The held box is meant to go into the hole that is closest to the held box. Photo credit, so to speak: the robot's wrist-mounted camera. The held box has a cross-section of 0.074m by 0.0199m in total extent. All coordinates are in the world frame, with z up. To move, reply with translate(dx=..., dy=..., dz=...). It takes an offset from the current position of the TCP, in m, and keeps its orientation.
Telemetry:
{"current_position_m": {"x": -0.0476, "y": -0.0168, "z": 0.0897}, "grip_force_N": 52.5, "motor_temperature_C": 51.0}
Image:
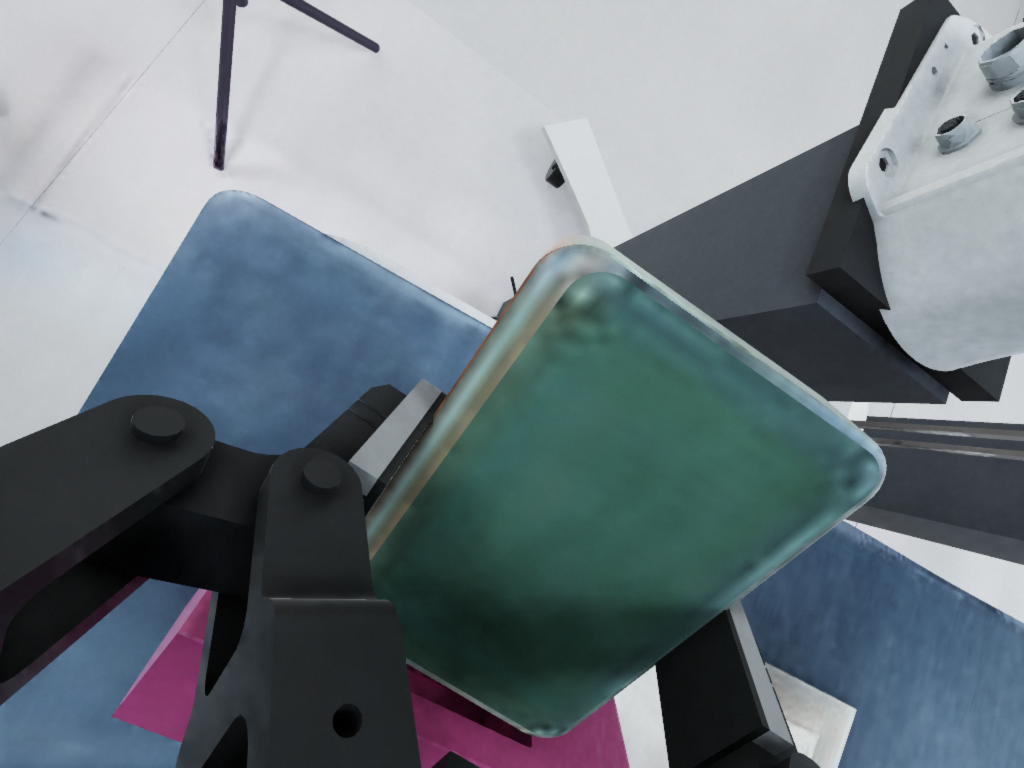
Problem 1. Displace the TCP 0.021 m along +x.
translate(dx=0.0210, dy=0.0000, dz=0.0000)
